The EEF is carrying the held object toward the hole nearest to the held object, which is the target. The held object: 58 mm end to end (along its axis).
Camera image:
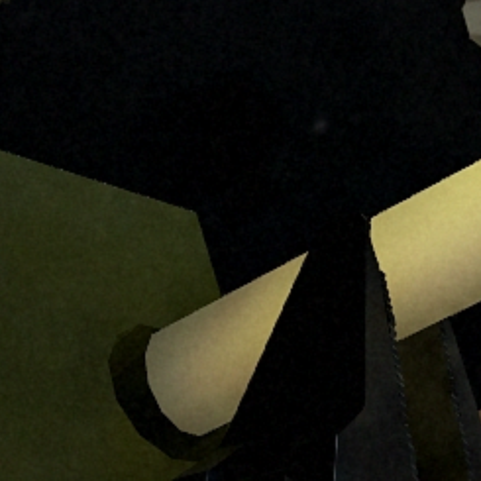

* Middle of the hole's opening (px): [170, 391]
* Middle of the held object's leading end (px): [182, 380]
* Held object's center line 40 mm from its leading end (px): [449, 245]
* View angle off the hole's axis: 53 degrees
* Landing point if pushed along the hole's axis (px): [168, 392]

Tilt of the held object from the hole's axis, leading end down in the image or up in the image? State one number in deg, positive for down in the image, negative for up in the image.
-11

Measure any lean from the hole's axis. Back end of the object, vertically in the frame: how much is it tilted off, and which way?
11°, down

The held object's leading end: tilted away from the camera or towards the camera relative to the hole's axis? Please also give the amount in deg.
Towards, 1 degree
